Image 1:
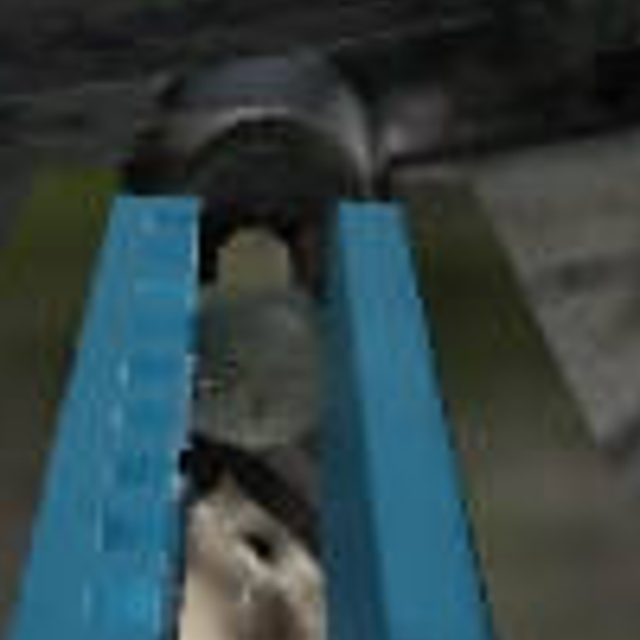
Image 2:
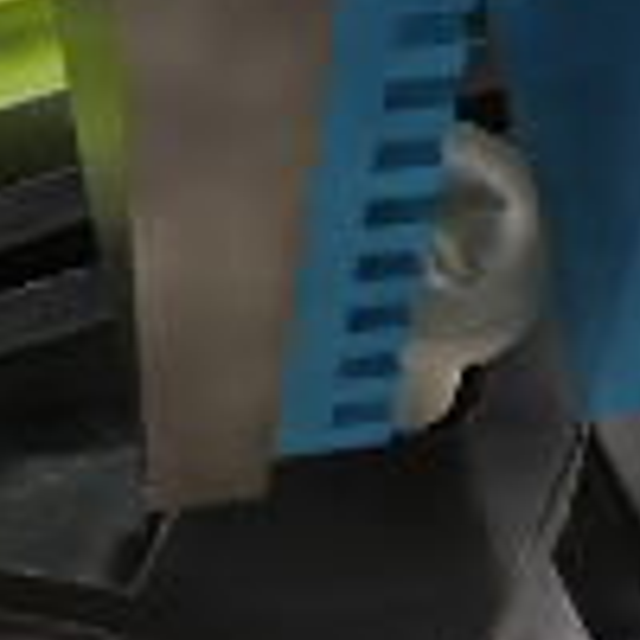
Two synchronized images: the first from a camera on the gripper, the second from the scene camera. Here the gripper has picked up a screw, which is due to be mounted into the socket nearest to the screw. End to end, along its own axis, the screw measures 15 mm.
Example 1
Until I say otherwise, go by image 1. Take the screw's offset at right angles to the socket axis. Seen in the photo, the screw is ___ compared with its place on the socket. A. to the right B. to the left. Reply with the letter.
B
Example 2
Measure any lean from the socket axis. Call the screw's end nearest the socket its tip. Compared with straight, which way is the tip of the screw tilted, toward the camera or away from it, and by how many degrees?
Toward the camera, 4°
